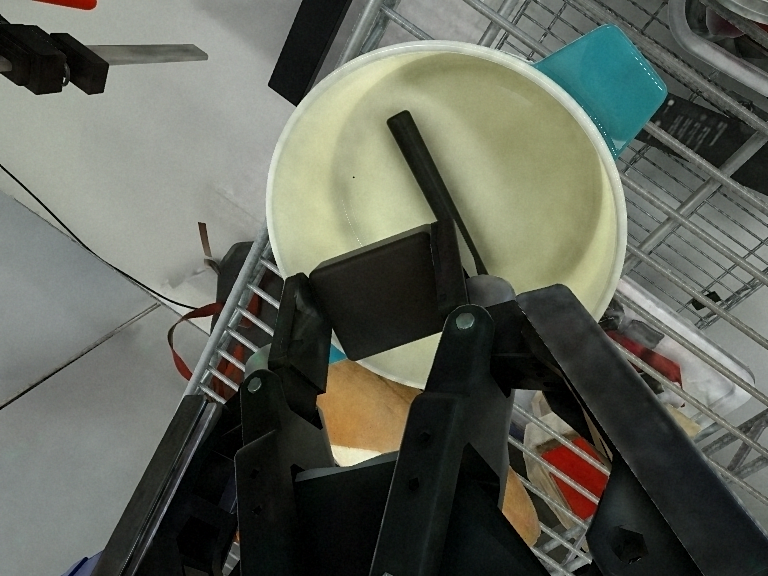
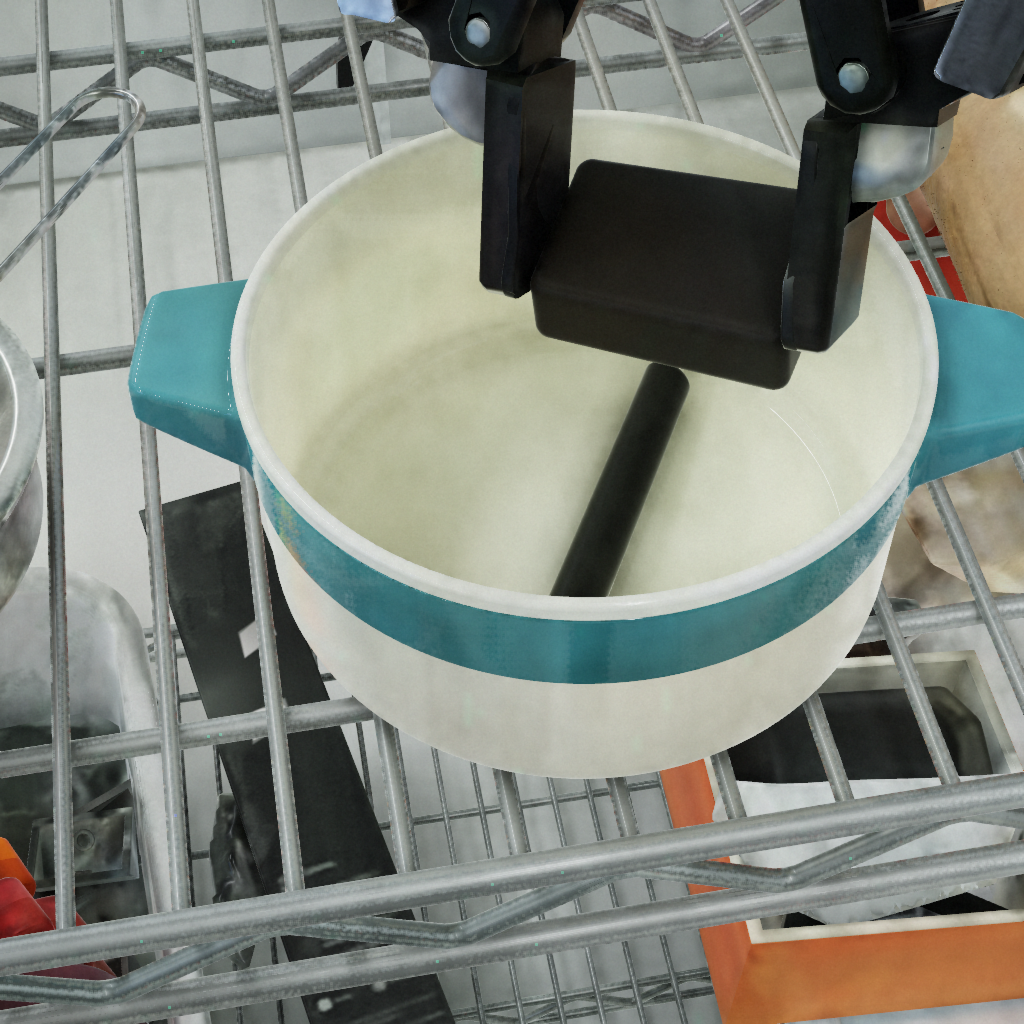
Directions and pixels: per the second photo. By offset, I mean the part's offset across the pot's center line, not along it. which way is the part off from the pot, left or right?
right
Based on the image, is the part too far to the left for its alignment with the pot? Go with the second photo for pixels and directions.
No
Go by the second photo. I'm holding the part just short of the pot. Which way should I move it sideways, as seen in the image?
Left.
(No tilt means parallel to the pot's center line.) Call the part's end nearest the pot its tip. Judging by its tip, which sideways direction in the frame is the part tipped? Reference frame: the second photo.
Right
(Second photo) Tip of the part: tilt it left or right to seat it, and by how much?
Left by 5.1°
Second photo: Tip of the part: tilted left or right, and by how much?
Right by 5.1°
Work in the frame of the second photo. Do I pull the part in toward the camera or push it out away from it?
Pull it in toward the camera, 4 mm.
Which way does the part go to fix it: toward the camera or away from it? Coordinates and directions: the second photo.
Toward the camera, 4 mm.
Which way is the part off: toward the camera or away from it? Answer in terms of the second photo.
Away from the camera, 4 mm.
